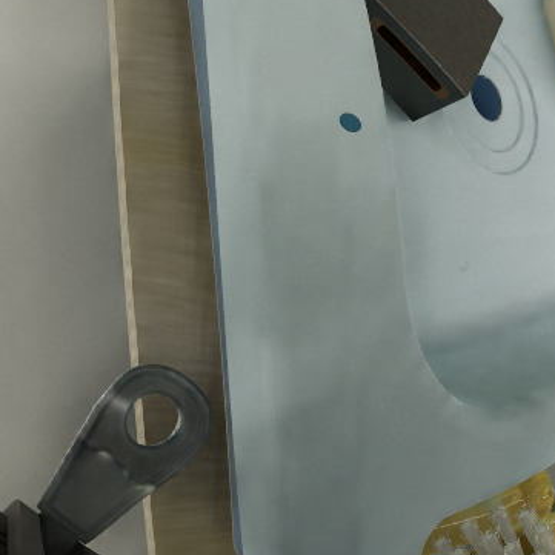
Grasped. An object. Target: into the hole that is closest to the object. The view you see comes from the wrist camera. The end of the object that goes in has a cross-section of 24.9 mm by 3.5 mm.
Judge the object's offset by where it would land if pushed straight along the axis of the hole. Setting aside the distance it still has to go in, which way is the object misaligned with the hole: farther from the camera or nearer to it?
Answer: Farther

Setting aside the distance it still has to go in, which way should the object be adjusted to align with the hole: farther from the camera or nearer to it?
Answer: Nearer

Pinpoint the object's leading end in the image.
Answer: (189, 378)

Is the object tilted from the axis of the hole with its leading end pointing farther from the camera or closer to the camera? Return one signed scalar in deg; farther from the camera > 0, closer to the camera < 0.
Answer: +4

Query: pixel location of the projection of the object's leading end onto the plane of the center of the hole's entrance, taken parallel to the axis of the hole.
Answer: (403, 75)

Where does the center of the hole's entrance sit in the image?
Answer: (410, 58)

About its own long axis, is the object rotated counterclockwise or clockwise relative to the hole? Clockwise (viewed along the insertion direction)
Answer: Counterclockwise

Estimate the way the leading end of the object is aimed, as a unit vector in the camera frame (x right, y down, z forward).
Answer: [0.62, -0.69, 0.36]
